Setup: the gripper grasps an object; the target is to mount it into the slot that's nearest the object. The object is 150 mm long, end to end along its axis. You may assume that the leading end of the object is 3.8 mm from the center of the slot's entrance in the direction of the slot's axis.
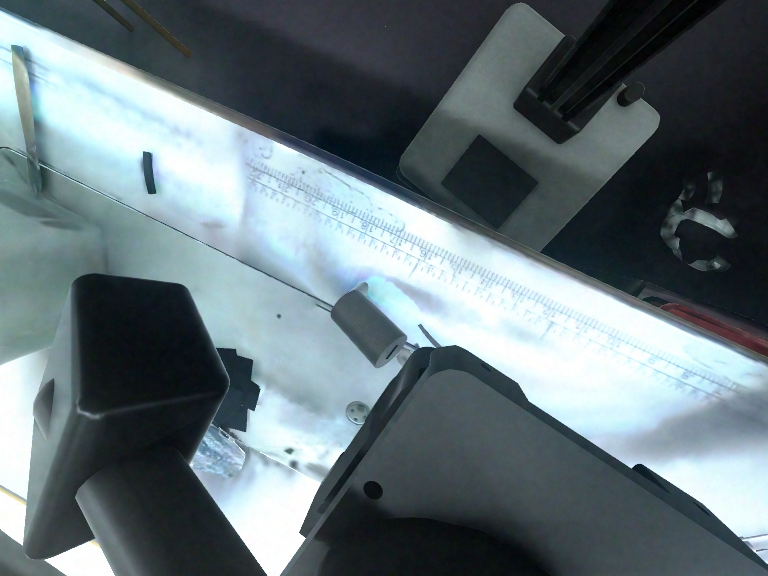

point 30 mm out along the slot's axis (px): (426, 387)
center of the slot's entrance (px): (391, 352)
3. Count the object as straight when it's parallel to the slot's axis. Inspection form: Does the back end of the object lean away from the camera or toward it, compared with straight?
The back end leans 6° toward the camera.
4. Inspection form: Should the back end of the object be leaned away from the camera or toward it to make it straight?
The back end should be leaned 6° away from the camera.
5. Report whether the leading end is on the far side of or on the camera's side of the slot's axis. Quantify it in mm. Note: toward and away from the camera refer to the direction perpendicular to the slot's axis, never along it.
Can't tell exactly from this view: somewhere between 8.0 mm to the camera's side and 3.0 mm to the far side. A closer look or another angle would help.
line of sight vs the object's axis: 70 deg
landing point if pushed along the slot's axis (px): (395, 348)
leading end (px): (399, 352)
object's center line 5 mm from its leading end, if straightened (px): (405, 357)
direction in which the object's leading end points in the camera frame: [-0.66, -0.54, 0.52]
